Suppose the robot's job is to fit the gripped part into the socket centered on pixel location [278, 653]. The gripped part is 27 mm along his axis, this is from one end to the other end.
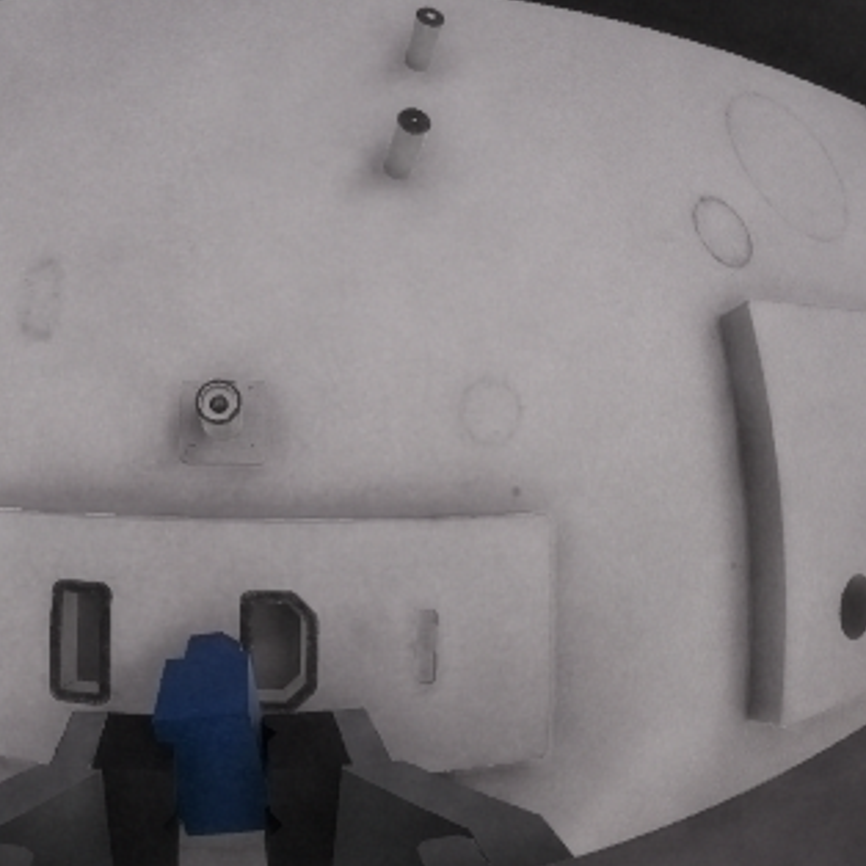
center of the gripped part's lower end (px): (224,678)
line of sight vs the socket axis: 9°

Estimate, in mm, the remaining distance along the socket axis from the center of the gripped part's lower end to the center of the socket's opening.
Unclear when looking along the axis: probably 2 to 14 mm. A look from the side would help.
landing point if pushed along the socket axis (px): (227,667)

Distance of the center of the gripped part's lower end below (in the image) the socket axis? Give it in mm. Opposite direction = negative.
+2.6

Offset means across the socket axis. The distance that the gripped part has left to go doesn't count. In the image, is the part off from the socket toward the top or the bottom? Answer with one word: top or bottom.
bottom

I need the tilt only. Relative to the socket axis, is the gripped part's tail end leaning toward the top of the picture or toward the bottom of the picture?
down

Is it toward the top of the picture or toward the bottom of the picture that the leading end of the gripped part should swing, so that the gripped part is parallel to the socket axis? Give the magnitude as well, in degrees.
down, 20°
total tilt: 20°
